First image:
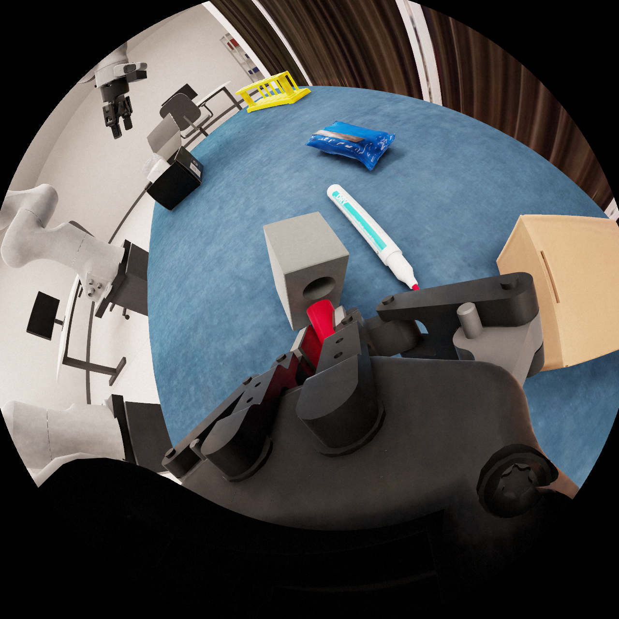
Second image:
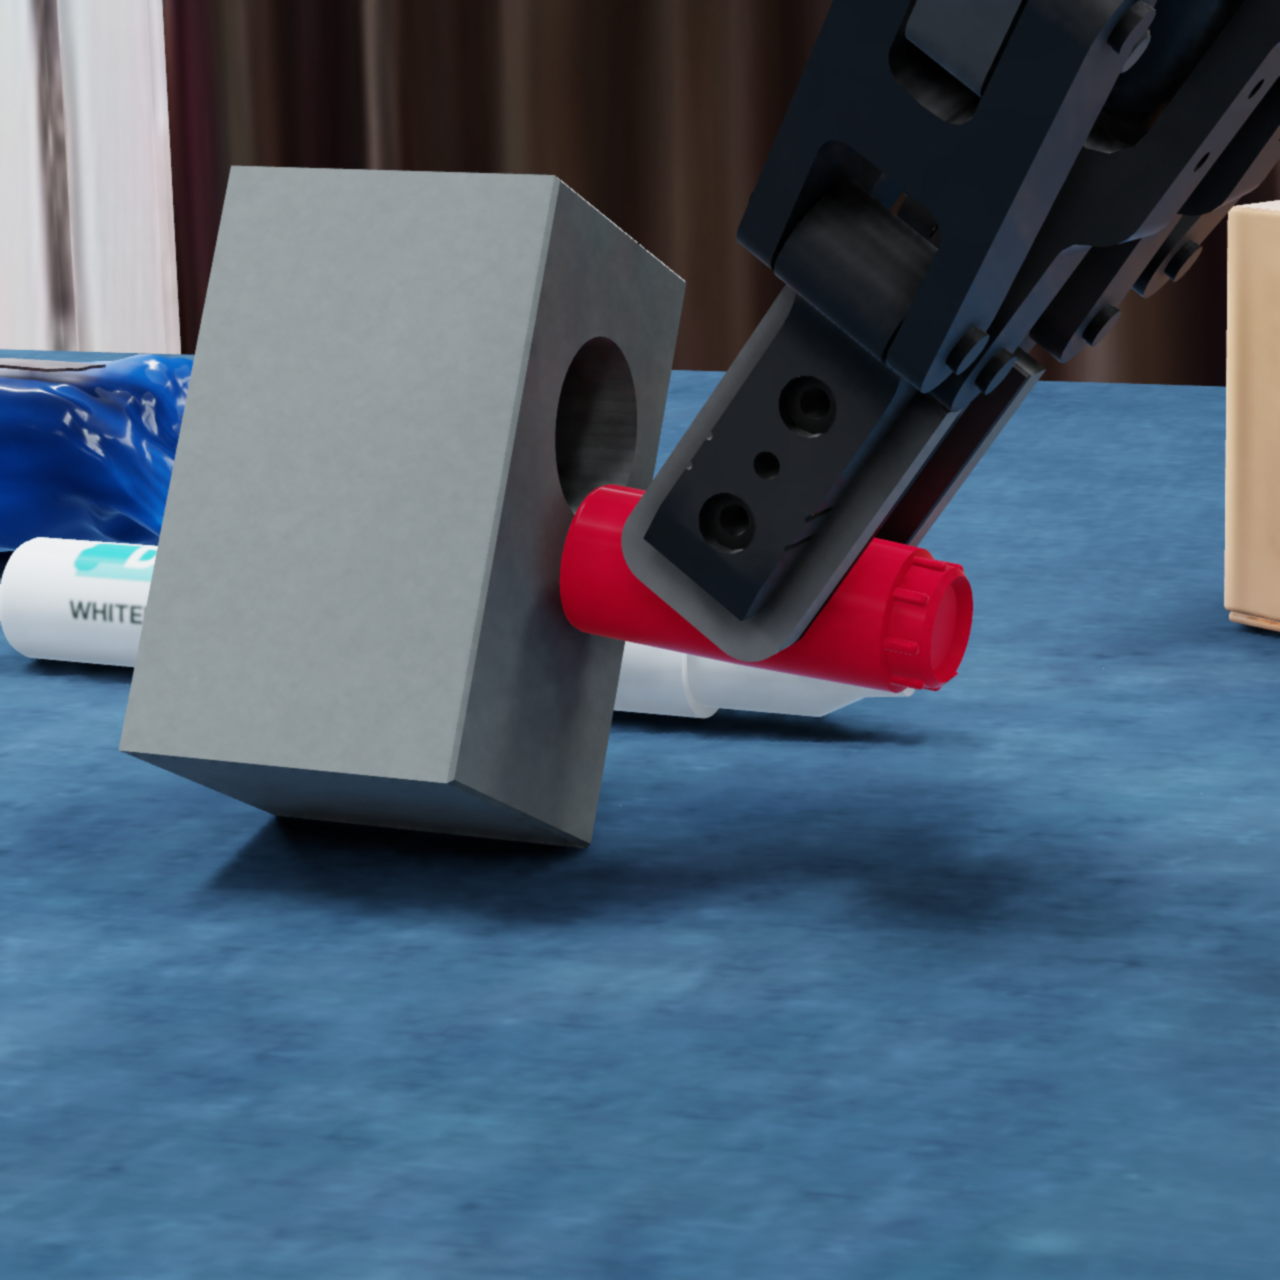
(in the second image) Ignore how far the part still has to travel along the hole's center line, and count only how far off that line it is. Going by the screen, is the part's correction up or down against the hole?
The correction is up on the screen.

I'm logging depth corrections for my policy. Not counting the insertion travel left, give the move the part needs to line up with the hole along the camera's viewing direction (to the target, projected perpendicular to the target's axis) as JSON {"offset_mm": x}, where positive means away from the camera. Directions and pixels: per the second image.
{"offset_mm": 5.1}

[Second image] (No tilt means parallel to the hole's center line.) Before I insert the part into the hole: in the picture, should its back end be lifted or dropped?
Lifted
